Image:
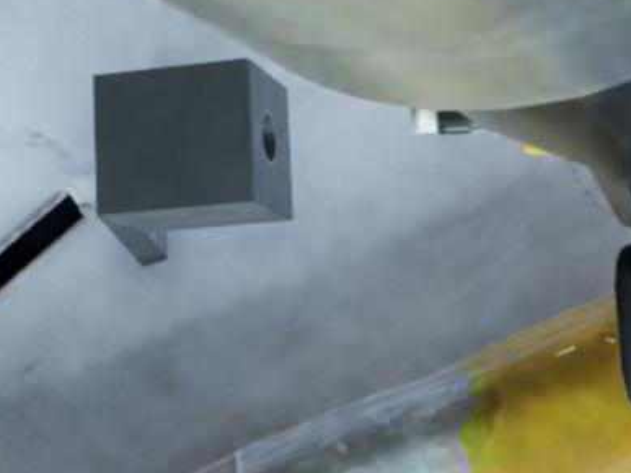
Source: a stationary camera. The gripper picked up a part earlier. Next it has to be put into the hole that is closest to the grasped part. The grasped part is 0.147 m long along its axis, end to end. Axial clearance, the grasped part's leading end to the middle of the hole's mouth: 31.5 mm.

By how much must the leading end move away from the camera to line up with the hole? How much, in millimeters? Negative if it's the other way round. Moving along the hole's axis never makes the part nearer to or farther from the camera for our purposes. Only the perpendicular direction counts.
4.9
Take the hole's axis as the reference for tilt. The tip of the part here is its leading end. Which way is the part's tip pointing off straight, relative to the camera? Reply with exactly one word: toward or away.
toward
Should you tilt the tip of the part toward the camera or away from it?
away
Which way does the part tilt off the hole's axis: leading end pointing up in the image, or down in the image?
Up
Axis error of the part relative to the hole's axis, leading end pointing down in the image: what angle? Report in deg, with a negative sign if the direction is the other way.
-4
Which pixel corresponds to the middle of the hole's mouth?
(268, 137)
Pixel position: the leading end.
(411, 117)
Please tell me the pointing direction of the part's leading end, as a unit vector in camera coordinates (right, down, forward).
[-0.98, 0.02, 0.18]
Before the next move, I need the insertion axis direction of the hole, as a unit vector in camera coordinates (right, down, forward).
[-0.96, 0.08, 0.27]
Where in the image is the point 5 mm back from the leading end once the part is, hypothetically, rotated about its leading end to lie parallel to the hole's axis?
(436, 115)
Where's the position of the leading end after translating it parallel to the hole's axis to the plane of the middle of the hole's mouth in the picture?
(262, 132)
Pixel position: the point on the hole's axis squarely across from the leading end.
(416, 123)
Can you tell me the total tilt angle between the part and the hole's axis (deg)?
6°
